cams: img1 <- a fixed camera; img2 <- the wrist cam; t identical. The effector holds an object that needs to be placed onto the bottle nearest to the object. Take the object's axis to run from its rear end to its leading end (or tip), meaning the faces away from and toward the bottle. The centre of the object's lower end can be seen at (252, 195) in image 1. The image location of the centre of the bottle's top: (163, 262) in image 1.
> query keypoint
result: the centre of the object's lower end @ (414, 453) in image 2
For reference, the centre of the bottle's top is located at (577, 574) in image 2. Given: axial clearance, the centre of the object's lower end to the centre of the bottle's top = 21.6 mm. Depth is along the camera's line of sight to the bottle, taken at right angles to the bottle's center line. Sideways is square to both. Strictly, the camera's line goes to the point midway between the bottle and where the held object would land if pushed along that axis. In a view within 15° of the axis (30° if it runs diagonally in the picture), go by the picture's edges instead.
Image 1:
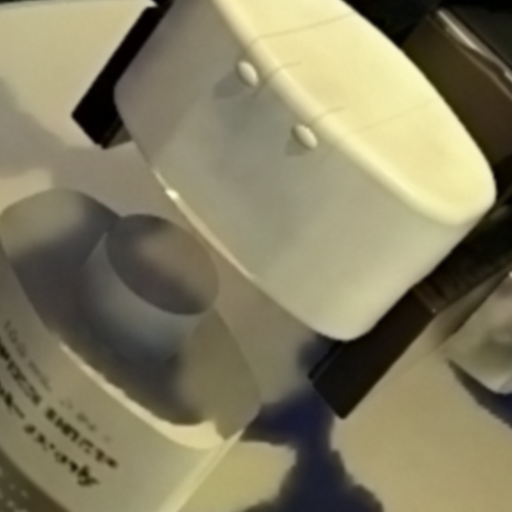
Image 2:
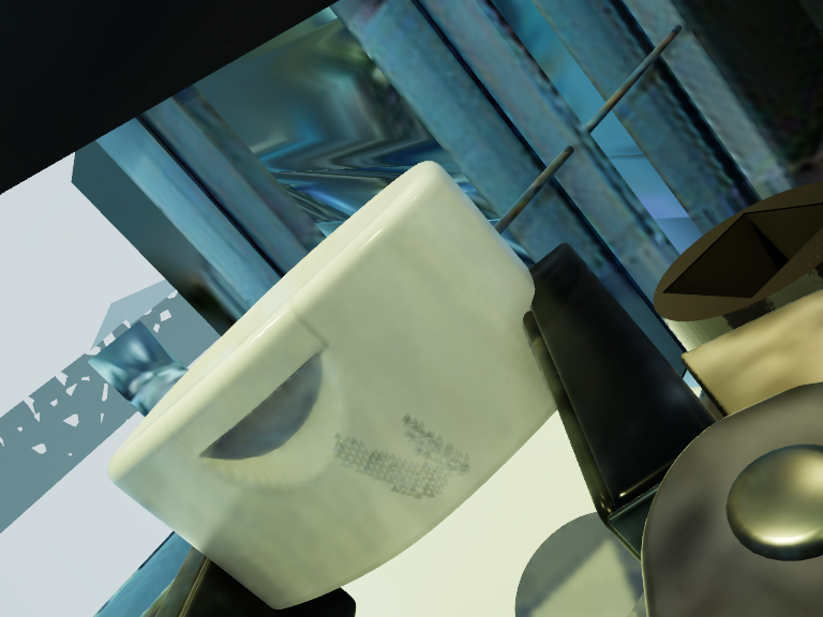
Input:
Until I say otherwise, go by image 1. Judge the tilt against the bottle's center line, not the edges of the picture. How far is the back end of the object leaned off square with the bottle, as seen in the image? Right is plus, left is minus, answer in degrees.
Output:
2°

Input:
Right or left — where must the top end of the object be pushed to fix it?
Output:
It must be pushed to the left.

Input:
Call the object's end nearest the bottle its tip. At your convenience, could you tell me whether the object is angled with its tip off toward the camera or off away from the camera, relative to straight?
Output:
Toward

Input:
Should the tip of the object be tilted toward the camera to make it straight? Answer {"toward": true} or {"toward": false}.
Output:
{"toward": false}

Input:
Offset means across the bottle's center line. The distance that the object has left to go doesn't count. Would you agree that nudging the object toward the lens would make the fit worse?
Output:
Yes
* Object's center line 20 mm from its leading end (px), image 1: (338, 88)
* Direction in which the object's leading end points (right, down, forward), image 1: [-0.54, 0.74, 0.39]
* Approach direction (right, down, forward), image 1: [-0.49, 0.75, 0.44]
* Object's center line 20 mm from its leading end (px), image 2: (286, 331)
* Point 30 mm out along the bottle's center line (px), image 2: (400, 382)
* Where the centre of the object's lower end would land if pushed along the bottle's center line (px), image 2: (532, 579)
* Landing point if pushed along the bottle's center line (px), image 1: (175, 300)

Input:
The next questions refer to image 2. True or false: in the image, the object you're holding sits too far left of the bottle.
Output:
True

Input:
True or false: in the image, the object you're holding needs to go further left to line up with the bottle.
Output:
False
